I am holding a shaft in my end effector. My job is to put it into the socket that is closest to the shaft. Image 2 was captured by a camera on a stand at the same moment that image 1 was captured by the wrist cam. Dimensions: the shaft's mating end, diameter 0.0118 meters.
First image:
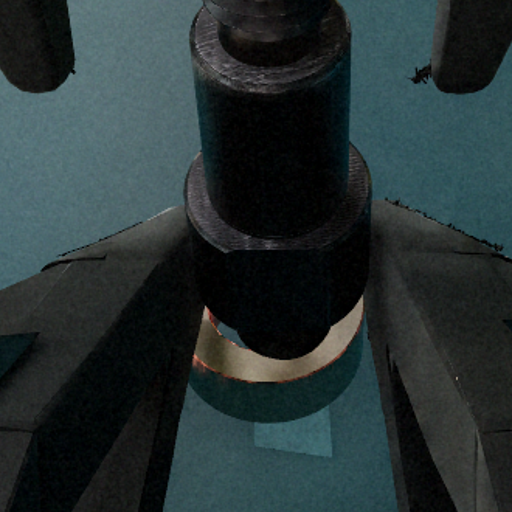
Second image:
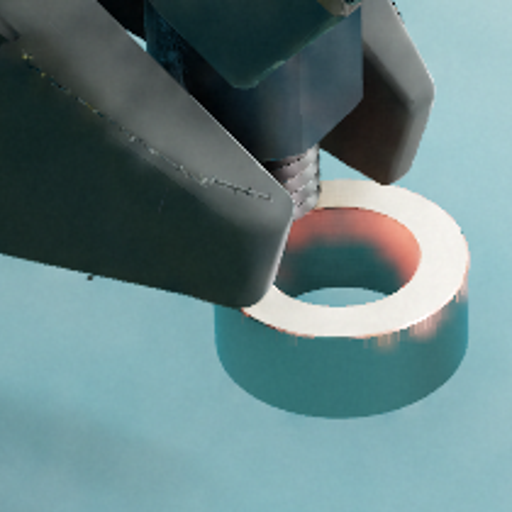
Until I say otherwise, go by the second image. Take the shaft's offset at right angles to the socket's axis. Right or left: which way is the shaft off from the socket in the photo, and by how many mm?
Left, 7.2 mm

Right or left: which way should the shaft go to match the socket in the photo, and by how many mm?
Right, 7.2 mm

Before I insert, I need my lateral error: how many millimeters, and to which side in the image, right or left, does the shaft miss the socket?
7.2 mm, left

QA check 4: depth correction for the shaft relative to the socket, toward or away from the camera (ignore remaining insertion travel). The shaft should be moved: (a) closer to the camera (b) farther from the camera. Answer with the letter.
a

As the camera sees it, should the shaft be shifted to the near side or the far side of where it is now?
the near side
